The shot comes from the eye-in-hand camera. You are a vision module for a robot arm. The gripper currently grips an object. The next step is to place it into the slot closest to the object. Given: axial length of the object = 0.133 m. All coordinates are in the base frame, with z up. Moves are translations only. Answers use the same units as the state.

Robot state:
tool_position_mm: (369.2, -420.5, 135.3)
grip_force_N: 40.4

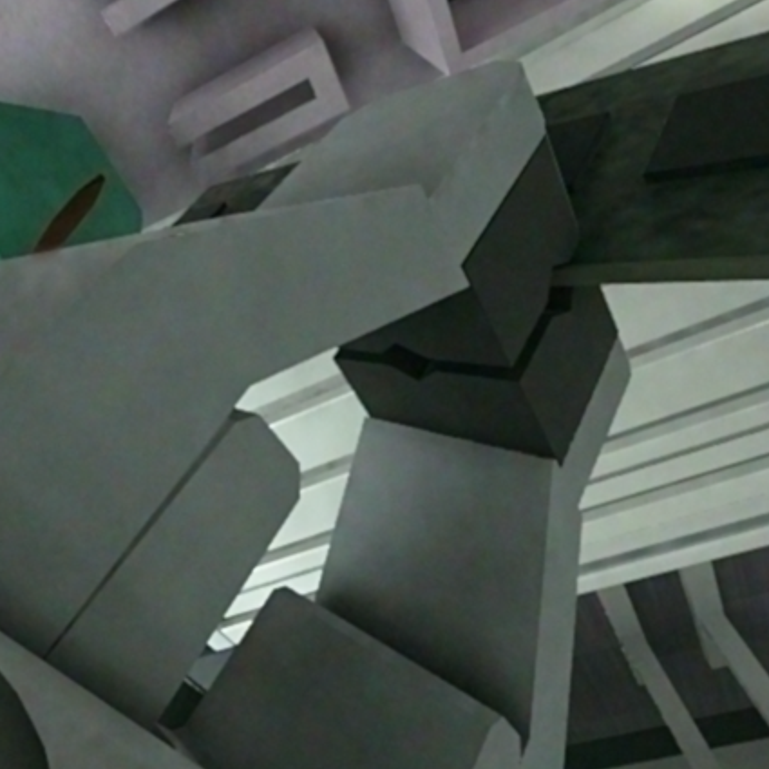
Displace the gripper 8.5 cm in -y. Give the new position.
(369.2, -505.5, 135.3)
